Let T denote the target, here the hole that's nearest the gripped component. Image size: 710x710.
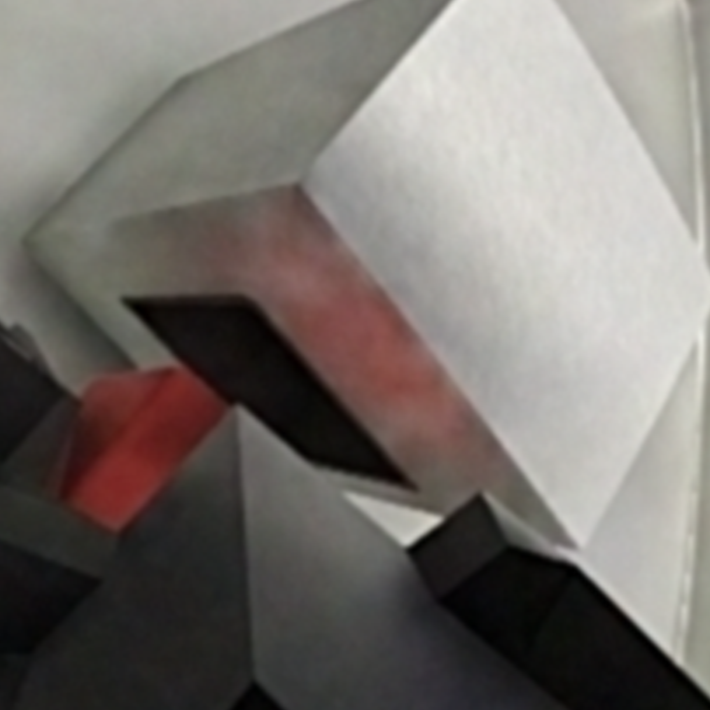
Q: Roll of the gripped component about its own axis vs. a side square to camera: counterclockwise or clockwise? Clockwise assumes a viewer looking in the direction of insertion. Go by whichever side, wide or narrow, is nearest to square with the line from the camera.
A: Clockwise

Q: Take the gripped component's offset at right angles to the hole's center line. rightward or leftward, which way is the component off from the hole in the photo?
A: rightward

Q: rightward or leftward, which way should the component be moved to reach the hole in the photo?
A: leftward

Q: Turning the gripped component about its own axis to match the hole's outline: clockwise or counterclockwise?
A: Clockwise
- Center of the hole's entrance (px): (259, 389)
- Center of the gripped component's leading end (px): (225, 449)
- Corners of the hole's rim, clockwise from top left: (127, 303), (251, 304), (409, 485), (265, 449)
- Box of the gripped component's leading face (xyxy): [97, 358, 378, 538]
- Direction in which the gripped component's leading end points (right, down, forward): [0.60, -0.72, 0.34]
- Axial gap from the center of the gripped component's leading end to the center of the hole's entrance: 11.3 mm
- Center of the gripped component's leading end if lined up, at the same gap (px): (213, 447)
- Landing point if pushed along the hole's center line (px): (272, 390)
